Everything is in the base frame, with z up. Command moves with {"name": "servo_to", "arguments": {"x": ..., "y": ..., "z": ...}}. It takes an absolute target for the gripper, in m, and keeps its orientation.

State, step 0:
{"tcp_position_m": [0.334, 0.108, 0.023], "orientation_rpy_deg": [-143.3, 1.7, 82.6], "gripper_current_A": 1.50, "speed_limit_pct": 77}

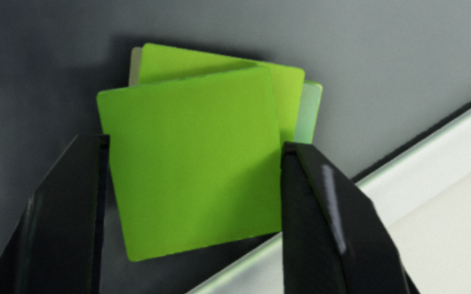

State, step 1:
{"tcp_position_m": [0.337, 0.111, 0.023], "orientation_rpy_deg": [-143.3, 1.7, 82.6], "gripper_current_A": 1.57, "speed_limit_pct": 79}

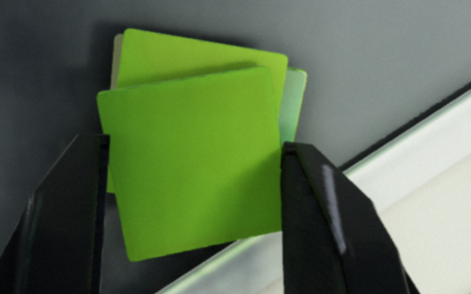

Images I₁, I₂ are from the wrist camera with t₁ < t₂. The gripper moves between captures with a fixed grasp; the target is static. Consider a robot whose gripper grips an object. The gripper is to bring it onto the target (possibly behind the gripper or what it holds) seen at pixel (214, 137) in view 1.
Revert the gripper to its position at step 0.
{"name": "servo_to", "arguments": {"x": 0.334, "y": 0.108, "z": 0.023}}
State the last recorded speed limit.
79%
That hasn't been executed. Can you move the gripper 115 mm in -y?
{"name": "servo_to", "arguments": {"x": 0.337, "y": -0.004, "z": 0.023}}
